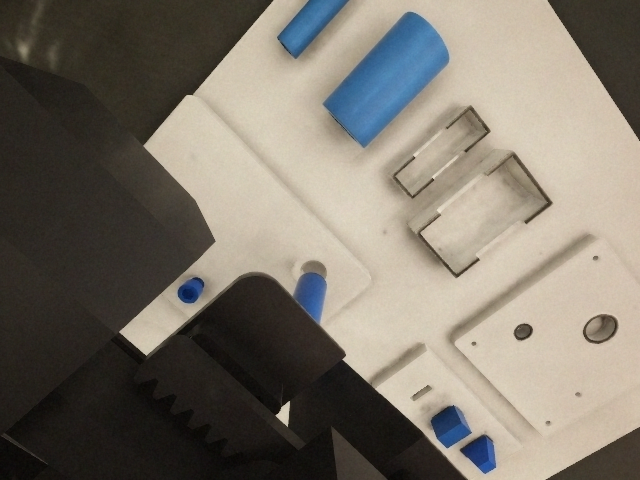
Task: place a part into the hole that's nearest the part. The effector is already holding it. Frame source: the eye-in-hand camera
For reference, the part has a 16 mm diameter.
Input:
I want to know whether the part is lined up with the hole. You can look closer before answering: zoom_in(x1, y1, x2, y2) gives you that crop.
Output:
zoom_in(270, 210, 380, 320)
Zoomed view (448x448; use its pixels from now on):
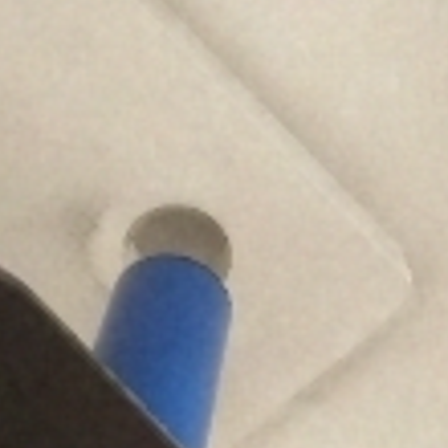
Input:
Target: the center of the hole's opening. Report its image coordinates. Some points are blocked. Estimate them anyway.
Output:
[175, 257]
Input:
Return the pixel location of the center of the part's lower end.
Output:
[171, 306]
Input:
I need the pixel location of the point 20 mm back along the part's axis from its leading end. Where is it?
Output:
[147, 395]
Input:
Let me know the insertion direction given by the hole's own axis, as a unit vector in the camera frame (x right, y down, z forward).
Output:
[0.03, -0.30, 0.95]
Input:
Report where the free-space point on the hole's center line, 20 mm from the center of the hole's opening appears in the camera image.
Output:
[168, 314]
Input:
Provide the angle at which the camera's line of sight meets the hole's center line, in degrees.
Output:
23°
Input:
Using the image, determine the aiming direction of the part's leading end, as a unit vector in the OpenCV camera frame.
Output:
[0.12, -0.40, 0.91]
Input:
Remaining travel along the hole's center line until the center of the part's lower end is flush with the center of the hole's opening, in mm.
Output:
30.7 mm
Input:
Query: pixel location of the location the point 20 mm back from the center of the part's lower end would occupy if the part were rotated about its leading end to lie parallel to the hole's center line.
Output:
[163, 380]
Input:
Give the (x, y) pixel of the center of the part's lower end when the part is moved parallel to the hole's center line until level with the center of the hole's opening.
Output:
[181, 219]
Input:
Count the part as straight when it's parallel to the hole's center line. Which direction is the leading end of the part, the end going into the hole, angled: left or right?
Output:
right
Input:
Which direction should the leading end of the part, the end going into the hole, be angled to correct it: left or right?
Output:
left
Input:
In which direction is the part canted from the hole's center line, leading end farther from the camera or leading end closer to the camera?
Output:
Closer
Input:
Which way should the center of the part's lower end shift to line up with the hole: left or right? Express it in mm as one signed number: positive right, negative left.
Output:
-0.2
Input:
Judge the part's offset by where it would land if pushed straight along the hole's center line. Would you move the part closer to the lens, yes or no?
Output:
No
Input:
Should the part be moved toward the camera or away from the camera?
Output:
away from the camera
